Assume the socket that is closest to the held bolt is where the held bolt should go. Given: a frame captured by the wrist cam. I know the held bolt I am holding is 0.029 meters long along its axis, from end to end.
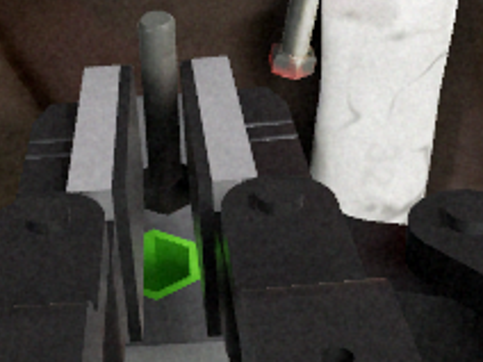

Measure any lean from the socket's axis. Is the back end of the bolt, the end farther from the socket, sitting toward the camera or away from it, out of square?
Away from it
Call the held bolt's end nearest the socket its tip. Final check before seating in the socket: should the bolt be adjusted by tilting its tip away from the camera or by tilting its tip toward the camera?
It should be adjusted by tilting its tip 6° away from the camera.
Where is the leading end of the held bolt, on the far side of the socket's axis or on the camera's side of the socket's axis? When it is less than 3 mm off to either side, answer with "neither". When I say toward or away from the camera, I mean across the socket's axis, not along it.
camera's side
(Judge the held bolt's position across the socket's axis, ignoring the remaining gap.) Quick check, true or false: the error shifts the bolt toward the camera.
True
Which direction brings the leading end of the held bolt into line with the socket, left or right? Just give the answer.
left
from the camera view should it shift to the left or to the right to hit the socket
to the left
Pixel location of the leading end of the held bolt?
[166, 199]
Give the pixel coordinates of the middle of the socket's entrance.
[155, 263]
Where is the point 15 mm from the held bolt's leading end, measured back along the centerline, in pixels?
[160, 114]
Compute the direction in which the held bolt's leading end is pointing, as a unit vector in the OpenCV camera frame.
[0.07, 0.79, 0.61]
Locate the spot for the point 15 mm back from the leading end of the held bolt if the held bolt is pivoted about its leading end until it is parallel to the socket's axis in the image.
[162, 120]
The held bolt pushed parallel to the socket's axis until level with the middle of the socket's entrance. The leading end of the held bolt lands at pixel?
[171, 279]
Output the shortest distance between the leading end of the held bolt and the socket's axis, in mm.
5
